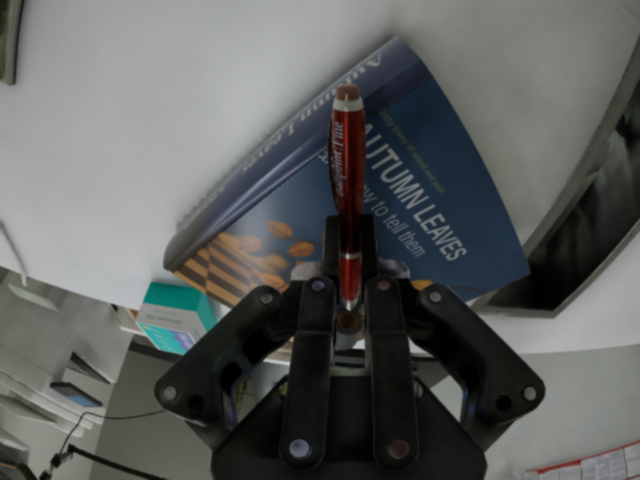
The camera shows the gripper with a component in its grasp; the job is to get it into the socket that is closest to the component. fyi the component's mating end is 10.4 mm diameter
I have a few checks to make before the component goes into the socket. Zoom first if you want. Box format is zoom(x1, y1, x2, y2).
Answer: zoom(310, 260, 410, 360)
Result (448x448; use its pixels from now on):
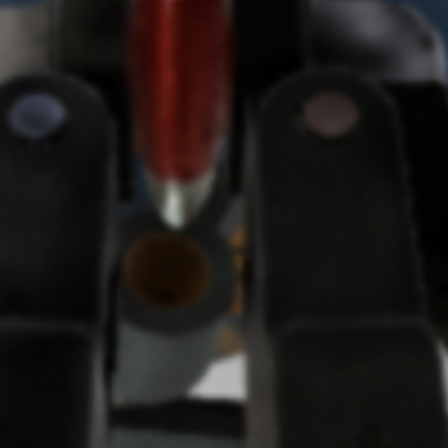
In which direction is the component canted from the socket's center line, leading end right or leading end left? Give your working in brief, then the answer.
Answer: Leading end at (178, 216)
30 mm back along its center line: (179, 85)
If it were straight, that would be at (212, 91)
The difference has a component of 33.4 px left
At about 8.02 px/mm, that's 33.4 / 8.02 = 4.2 mm
Its back end leans asin(4.2 / 30) = 8° that way, so its leading end points right
Answer: right
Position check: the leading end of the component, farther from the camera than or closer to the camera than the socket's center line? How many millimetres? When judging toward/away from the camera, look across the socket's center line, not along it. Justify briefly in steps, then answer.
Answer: Leading end at (178, 216), socket at (167, 270)
Gap along the axis ≈ 11.1 mm
Pushed straight in, it lands at (168, 255)
Its miss has a component of 15.3 px farther from the camera
Scale that way ≈ 5.82 px/mm
Offset = 15.3 / 5.82 = 2.6 mm
Answer: farther, 2.6 mm
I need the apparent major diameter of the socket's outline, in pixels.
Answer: 81 px
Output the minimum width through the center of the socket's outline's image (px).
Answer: 68 px
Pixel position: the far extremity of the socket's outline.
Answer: (176, 237)
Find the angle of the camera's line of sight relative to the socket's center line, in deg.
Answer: 30°
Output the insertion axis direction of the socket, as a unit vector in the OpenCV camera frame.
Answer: [-0.06, 0.69, 0.72]
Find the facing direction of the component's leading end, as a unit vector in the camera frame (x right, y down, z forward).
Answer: [0.07, 0.71, 0.70]
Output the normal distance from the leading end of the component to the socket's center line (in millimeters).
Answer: 2.7 mm
